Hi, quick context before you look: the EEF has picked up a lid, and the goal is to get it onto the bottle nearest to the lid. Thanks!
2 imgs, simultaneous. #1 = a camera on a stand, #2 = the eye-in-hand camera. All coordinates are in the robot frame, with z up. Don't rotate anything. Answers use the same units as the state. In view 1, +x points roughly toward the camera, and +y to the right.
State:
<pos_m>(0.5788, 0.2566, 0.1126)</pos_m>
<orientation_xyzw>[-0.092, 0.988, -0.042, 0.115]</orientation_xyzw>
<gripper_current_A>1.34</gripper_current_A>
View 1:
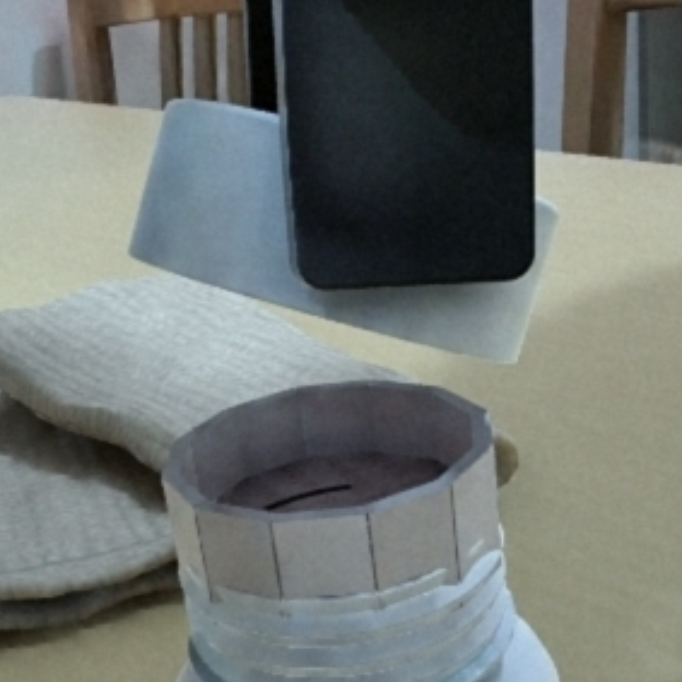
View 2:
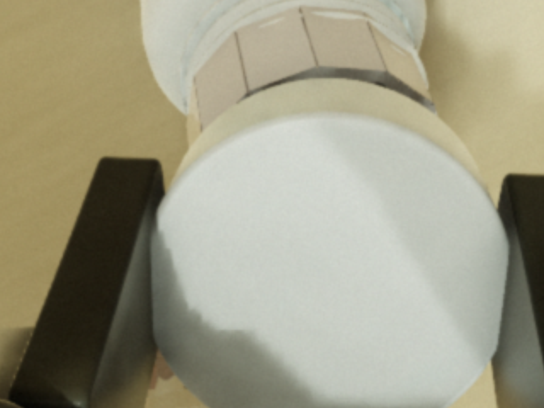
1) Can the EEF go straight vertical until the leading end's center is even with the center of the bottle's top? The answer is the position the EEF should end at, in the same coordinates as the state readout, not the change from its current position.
(0.5788, 0.2566, 0.0976)
